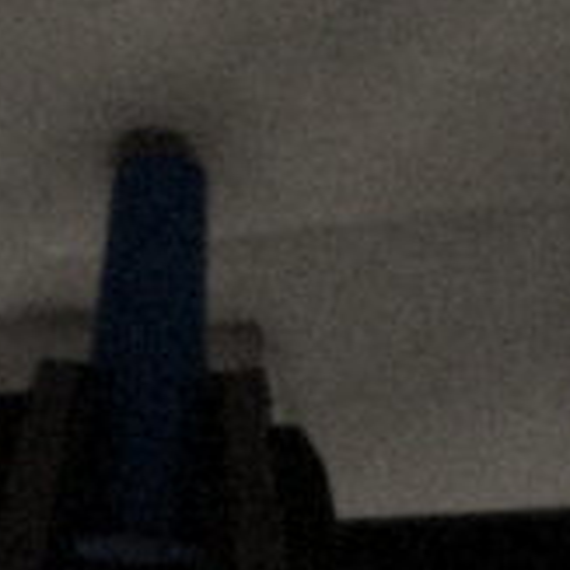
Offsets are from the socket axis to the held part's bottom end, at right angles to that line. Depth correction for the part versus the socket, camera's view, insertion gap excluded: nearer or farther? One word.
farther
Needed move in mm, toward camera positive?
-8.5 mm
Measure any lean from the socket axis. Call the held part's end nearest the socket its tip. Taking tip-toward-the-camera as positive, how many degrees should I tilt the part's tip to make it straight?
-10 degrees
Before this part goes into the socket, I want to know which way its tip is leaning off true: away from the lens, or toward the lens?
Toward the lens
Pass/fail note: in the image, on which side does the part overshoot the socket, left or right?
Right
